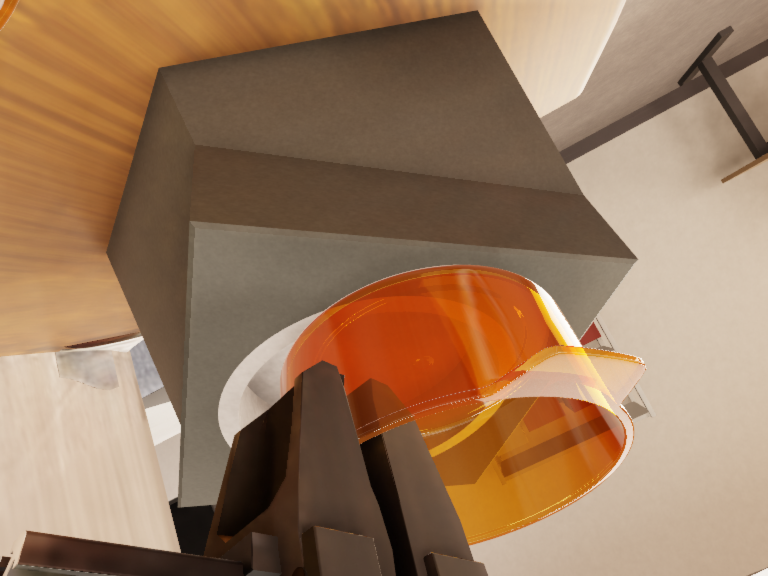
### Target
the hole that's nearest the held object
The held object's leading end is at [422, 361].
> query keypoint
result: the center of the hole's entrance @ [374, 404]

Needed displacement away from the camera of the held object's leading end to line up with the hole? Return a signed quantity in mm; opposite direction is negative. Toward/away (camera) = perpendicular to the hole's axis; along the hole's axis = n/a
+19.5

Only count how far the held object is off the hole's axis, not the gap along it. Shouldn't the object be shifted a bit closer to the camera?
No

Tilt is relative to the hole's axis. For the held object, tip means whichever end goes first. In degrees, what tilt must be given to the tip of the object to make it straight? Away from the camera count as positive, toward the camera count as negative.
+2.3°

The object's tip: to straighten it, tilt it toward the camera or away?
Away, by 2.3°.

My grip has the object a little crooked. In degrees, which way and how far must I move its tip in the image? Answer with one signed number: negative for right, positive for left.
1.7°

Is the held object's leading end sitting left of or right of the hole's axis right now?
right

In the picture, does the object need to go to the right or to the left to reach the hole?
It needs to go to the left.
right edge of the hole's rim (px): [499, 367]
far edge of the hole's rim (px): [395, 463]
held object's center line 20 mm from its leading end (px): [440, 423]
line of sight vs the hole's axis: 56.7°
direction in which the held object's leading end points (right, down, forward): [-0.19, -0.71, 0.68]
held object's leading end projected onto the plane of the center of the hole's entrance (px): [418, 351]
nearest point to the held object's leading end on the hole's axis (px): [376, 414]
